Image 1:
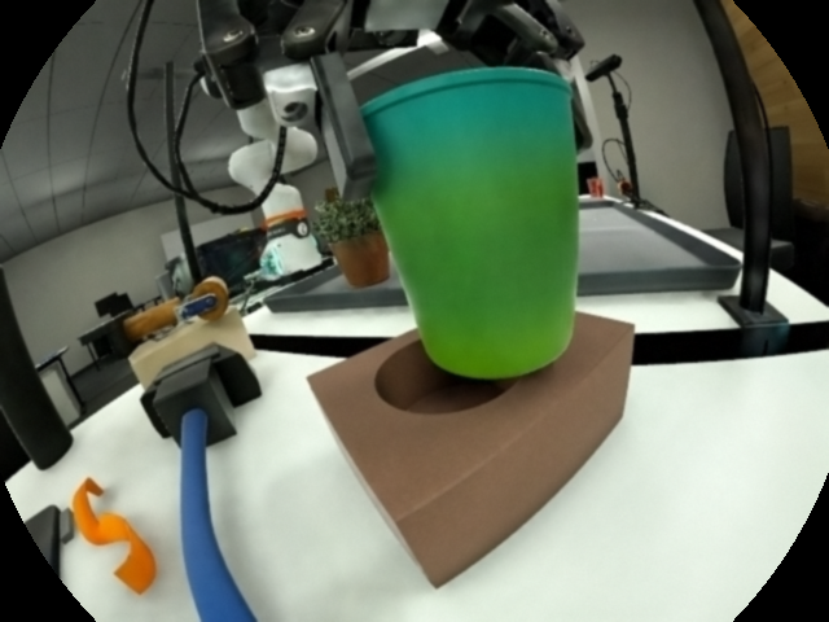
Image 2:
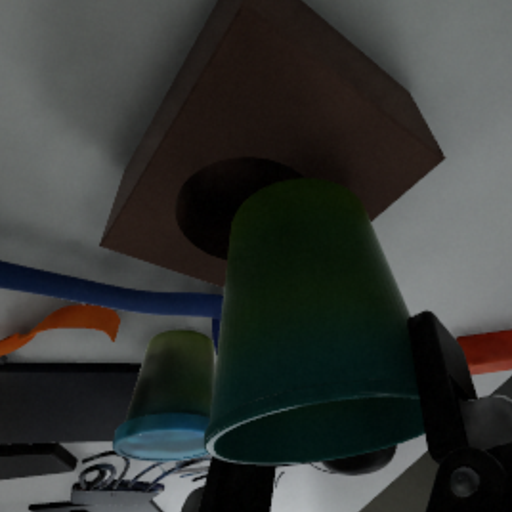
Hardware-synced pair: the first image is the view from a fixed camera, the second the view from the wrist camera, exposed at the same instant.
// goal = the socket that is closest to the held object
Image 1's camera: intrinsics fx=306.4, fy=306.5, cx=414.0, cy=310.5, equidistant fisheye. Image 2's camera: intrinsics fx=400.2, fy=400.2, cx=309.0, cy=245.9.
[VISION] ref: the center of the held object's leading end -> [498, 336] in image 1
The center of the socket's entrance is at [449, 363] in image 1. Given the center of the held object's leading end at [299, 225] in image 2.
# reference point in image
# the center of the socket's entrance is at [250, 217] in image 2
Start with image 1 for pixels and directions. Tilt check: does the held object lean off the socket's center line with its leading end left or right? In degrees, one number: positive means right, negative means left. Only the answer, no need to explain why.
0

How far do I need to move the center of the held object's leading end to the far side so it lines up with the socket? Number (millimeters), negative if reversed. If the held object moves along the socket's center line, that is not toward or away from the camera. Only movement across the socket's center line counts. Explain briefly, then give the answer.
Image 1: leading end at [498, 336], socket at [449, 363]
Image 2: leading end at [299, 225], socket at [250, 217]
Let g be the gap along the axis, d the offset away from image 1's camera, and s the offset to the right in image 1
s ≈ 19.3 mm
In image 1 it looks 5.7 mm out along the axis: 0.87 g + 0.5 d - 0.05 s = 5.7
In image 2 it looks 3.2 mm out along the axis: 0.69 g - 0.67 d - 0.26 s = 3.2
Solving: g = 9.2 mm, d = -2.7 mm
Answer: +2.7

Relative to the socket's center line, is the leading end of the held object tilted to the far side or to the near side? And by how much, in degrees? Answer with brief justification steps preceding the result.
If it were straight, the held object would be seen about 63° from end-on
It's seen about 60° from end-on
Its back end leans 63 - 60 = 3° to the near side, so its leading end points to the far side
Answer: far side, 3 degrees

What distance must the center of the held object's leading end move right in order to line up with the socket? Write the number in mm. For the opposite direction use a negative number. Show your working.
Leading end at [498, 336], socket at [449, 363]
Gap along the axis ≈ 9.2 mm
Pushed straight in, it lands at [501, 358]
Its miss has a component of 52.0 px right
Scale that way ≈ 2.7 px/mm
Offset = 52.0 / 2.7 = 19.3 mm
Answer: -19.3
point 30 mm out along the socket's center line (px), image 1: [433, 287]
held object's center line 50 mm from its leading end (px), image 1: [476, 190]
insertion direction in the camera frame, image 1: [0.22, 0.92, 0.33]
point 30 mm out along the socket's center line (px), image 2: [250, 275]
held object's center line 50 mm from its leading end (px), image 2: [317, 345]
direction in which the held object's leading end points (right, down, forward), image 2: [-0.13, -0.78, 0.61]
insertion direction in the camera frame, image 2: [-0.10, -0.74, 0.66]
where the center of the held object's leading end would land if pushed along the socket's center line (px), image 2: [297, 209]

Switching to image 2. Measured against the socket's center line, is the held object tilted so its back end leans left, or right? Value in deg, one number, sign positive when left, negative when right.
-2

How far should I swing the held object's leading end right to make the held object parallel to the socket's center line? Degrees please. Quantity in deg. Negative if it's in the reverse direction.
+2
